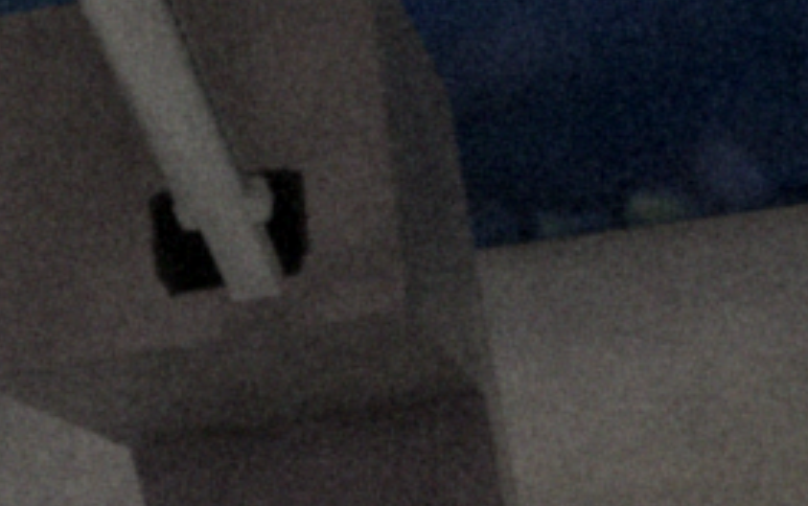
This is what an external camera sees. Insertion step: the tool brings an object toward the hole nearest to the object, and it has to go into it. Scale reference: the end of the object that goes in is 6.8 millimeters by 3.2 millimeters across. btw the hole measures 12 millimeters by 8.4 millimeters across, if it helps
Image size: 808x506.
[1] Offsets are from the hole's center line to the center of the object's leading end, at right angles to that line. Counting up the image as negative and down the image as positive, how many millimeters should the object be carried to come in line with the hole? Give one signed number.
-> -5.5 mm
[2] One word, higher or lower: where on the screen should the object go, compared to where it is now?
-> higher
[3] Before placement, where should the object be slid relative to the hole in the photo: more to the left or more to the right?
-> It should be slid more to the left.
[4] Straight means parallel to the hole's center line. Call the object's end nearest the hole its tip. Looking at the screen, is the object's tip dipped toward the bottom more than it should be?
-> Yes
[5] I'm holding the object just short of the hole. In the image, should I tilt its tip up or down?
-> Up
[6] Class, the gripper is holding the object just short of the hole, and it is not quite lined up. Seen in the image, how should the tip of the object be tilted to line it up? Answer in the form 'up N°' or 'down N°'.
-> up 24°
